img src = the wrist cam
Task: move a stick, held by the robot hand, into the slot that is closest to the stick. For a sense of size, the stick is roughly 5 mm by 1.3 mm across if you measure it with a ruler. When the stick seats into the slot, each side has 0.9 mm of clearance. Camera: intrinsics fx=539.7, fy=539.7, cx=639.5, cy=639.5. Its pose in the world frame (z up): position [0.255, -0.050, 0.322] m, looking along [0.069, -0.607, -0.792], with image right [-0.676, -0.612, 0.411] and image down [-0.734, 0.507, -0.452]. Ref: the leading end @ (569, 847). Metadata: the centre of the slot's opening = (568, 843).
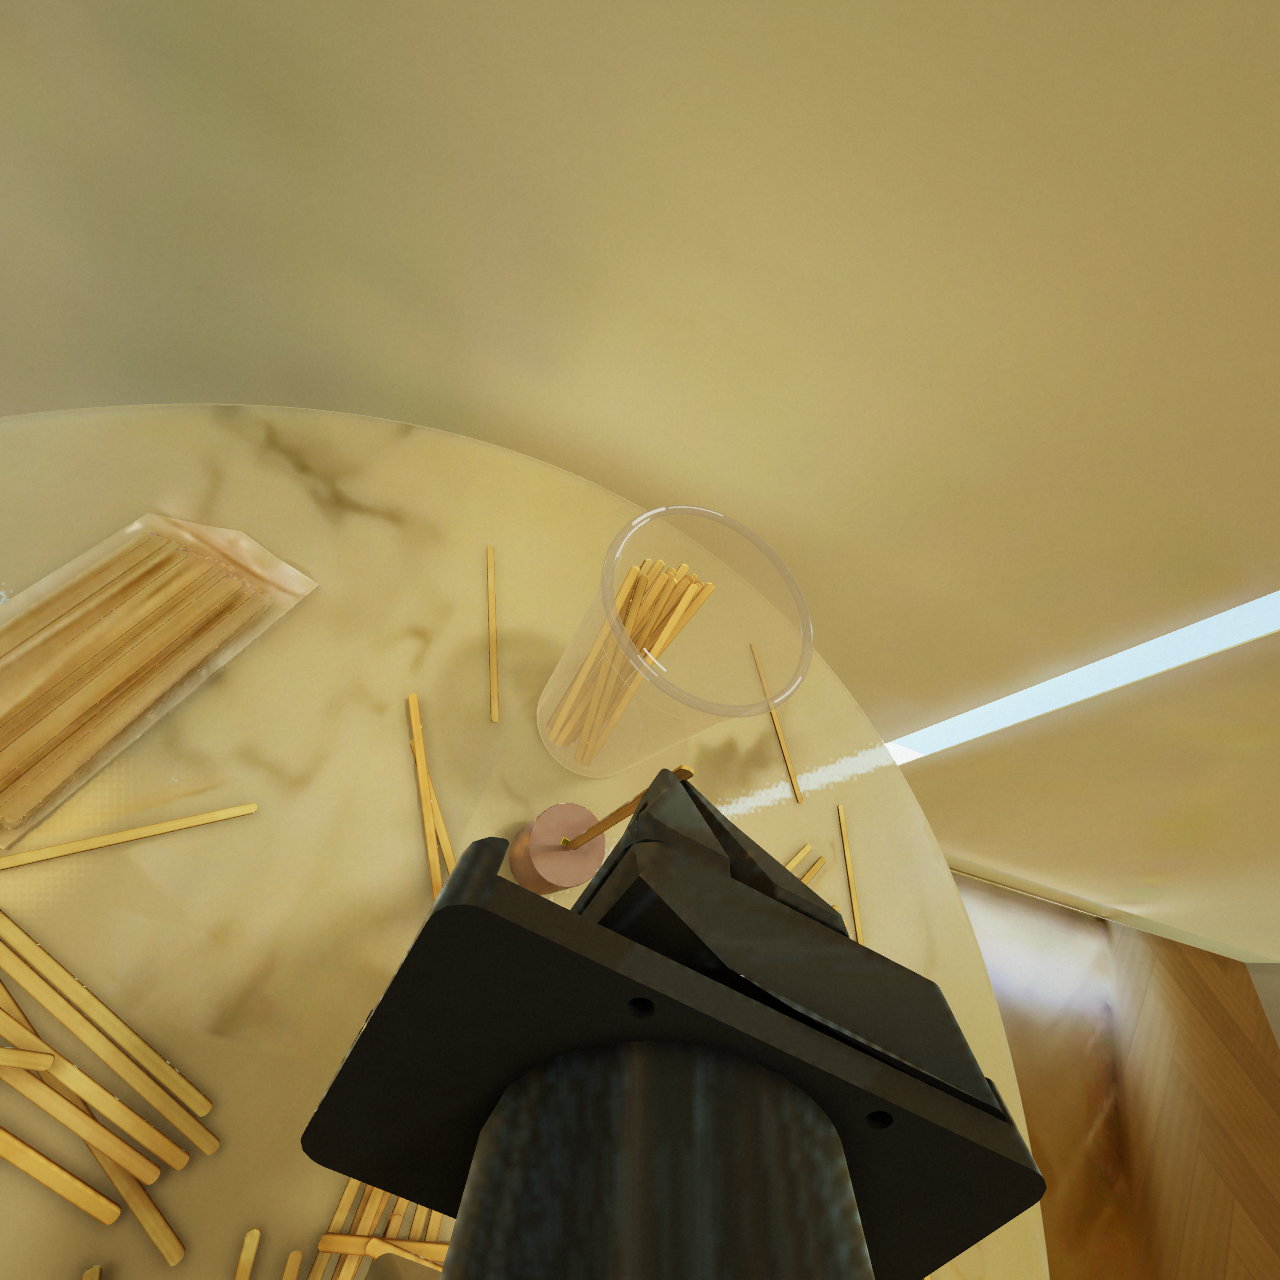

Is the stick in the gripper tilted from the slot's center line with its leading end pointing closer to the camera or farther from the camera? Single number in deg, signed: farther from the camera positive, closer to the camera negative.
0.6
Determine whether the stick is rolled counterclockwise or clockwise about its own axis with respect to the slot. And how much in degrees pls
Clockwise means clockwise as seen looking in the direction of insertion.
Clockwise, 1.1°
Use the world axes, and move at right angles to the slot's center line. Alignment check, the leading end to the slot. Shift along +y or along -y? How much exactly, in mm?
-y, 0.8 mm
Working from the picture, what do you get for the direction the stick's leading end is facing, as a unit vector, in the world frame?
[-0.04, 0.00, -1.00]
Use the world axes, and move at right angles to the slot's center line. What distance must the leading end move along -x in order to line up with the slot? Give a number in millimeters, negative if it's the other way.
-1.7
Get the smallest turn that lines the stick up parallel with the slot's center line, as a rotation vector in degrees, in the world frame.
[0, -2, 0]
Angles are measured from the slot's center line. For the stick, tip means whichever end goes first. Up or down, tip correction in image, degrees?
Up 2.4°
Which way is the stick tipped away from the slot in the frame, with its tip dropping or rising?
dropping
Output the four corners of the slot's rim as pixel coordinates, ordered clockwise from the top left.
(563, 837), (575, 843), (573, 849), (561, 843)
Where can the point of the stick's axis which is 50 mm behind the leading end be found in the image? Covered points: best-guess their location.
(602, 826)
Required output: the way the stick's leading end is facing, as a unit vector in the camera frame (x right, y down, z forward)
[-0.38, 0.49, 0.79]
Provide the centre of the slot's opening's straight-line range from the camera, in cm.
29.5 cm
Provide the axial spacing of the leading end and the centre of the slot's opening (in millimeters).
0.3 mm
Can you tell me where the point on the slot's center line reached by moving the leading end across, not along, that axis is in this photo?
(568, 843)
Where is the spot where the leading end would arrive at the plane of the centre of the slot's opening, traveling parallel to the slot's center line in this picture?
(569, 847)
